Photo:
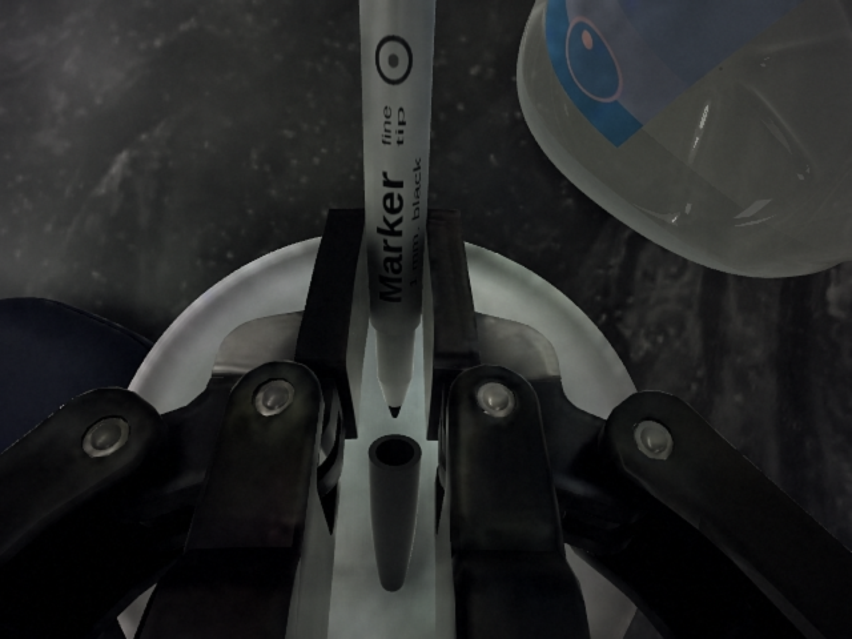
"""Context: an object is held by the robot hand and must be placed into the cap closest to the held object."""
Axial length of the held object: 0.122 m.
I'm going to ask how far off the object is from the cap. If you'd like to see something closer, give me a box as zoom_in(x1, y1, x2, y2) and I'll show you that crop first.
zoom_in(280, 300, 500, 520)
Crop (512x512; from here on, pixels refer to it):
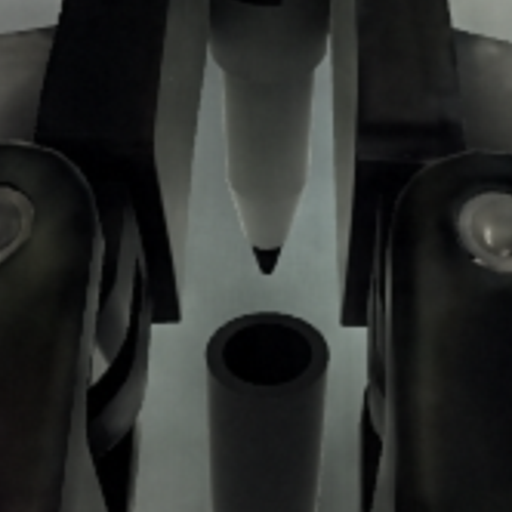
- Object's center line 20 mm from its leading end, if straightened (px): (270, 116)
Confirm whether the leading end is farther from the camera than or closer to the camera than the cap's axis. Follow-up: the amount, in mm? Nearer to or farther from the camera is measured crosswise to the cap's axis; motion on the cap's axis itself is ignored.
9.7 mm farther
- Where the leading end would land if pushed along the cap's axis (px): (266, 293)
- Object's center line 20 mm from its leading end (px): (267, 151)
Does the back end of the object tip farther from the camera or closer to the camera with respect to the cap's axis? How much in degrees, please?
15° closer
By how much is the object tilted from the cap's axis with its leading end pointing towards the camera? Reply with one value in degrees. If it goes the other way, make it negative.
-15
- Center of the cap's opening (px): (267, 353)
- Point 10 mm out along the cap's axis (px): (268, 277)
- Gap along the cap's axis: 3.0 mm
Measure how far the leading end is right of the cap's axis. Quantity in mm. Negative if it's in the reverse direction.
-0.2
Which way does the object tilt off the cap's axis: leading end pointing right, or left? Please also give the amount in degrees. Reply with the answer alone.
0°
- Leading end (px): (266, 271)
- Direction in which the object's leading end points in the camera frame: [-0.04, 0.72, 0.69]
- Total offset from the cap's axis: 9.7 mm
